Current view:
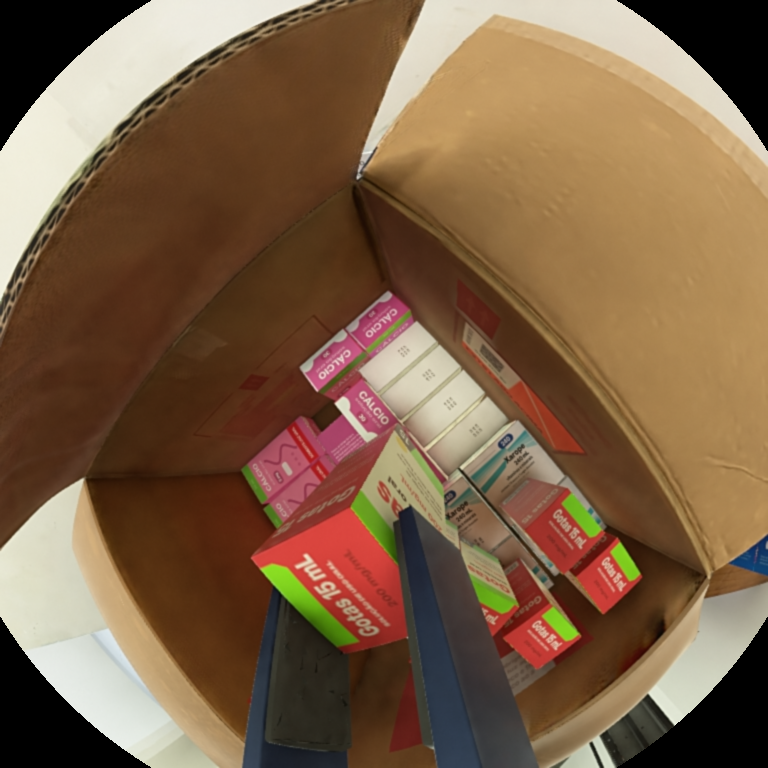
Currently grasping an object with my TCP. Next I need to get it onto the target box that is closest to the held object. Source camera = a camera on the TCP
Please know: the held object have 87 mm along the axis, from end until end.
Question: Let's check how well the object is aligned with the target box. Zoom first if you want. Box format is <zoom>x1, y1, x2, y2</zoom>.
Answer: <zoom>210, 350, 540, 680</zoom>
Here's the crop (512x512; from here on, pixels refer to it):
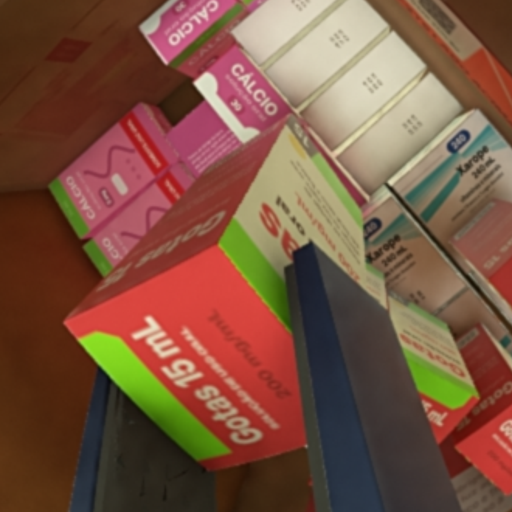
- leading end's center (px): (284, 190)
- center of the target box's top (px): (312, 183)
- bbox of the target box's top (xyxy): [260, 125, 366, 236]
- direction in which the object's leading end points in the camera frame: [0.15, -0.07, 0.99]
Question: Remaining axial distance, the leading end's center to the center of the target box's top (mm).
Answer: Unclear when looking along the axis: roughly 97 to 125 mm. A look from the side would help.
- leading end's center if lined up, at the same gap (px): (269, 199)
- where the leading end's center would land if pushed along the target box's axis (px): (320, 178)
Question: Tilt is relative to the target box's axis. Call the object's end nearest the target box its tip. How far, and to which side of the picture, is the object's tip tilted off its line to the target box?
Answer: 2° to the left
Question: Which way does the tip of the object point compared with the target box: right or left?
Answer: Left
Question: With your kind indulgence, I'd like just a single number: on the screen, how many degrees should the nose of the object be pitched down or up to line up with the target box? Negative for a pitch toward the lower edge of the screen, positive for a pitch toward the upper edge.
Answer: -17°
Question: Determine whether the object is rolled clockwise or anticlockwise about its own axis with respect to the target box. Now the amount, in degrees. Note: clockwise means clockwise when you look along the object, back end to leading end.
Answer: clockwise, 7°
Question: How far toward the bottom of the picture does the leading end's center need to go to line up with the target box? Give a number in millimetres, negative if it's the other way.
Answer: 3
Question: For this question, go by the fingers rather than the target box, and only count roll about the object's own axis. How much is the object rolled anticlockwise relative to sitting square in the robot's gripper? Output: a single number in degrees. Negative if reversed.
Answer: 0
